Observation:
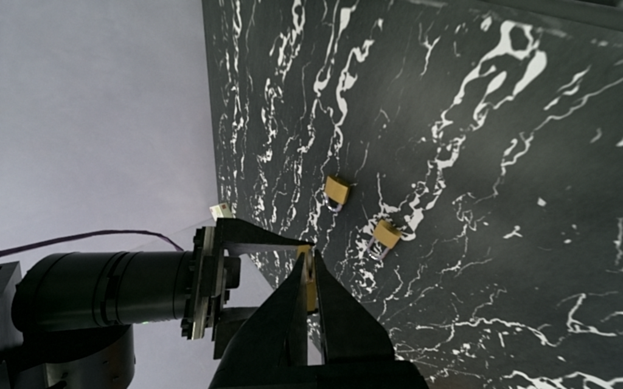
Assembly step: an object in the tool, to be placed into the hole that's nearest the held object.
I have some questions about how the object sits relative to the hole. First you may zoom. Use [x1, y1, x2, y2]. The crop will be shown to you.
[260, 230, 360, 330]
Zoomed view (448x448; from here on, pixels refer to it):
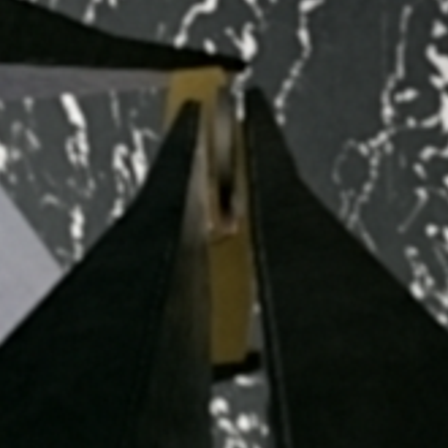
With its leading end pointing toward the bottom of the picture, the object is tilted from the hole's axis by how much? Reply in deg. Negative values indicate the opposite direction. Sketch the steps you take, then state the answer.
Leading end at (237, 205)
30 mm back along its center line: (227, 164)
If it were straight, that would be at (227, 201)
The difference has a component of 36.7 px toward the top of the picture
At about 7.56 px/mm, that's 36.7 / 7.56 = 4.9 mm
Its rear end leans asin(4.9 / 30) = 9° that way, so its leading end points toward the bottom of the picture
So: 9
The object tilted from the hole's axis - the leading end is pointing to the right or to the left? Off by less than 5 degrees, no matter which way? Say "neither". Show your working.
Leading end at (237, 205)
30 mm back along its center line: (227, 164)
If it were straight, that would be at (227, 201)
The difference has a component of 0.1 px to the left
At about 7.12 px/mm, that's 0.1 / 7.12 = 0.0 mm
Its rear end leans asin(0.0 / 30) = 0° that way
So: neither
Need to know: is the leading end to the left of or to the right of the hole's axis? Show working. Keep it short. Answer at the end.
Leading end at (237, 205), hole at (206, 208)
Gap along the axis ≈ 3.6 mm
Pushed straight in, it lands at (238, 206)
Its miss has a component of 31.4 px to the right
Scale that way ≈ 5.82 px/mm
Offset = 31.4 / 5.82 = 5.4 mm
So: Right
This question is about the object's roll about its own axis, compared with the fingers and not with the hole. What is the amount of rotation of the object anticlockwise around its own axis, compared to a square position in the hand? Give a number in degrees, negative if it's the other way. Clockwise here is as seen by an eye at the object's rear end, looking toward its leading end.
1
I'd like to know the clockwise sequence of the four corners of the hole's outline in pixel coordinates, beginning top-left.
(198, 190), (212, 188), (215, 227), (201, 228)
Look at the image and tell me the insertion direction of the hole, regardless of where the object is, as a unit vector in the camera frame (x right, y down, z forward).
[0.05, 0.37, 0.93]
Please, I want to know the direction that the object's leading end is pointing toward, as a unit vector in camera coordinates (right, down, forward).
[0.05, 0.52, 0.85]
